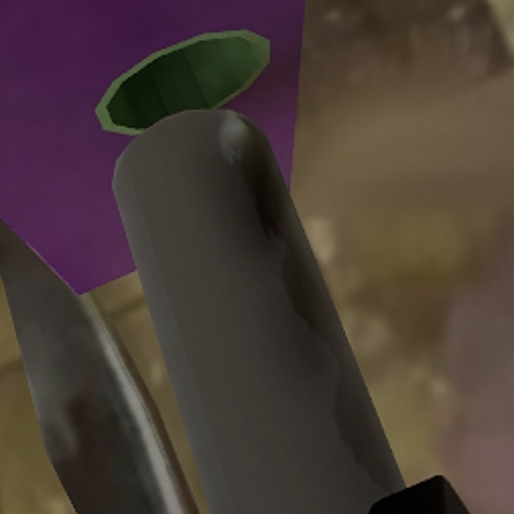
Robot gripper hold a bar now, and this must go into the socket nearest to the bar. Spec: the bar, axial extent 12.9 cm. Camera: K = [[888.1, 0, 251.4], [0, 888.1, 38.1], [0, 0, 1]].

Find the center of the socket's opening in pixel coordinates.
[185, 85]
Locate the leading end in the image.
[176, 123]
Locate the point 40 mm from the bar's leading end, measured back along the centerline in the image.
[292, 458]
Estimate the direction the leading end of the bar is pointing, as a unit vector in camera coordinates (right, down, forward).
[-0.34, -0.83, 0.43]
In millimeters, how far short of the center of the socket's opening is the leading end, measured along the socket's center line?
3.2 mm
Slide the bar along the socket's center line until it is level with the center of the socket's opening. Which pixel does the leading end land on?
[167, 101]
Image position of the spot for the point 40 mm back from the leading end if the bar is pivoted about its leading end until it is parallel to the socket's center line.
[315, 448]
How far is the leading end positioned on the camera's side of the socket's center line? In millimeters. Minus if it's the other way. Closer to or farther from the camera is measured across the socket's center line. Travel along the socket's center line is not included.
-2.3
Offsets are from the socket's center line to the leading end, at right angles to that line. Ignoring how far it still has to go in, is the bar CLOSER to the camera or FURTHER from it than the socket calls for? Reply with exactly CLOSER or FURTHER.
FURTHER
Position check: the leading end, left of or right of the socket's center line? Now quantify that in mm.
Left, 2.9 mm
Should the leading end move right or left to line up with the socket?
Right
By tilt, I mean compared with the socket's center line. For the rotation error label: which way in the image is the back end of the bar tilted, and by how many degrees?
Left, 3.8°
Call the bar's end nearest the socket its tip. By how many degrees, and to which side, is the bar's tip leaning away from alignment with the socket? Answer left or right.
3.8 degrees, right
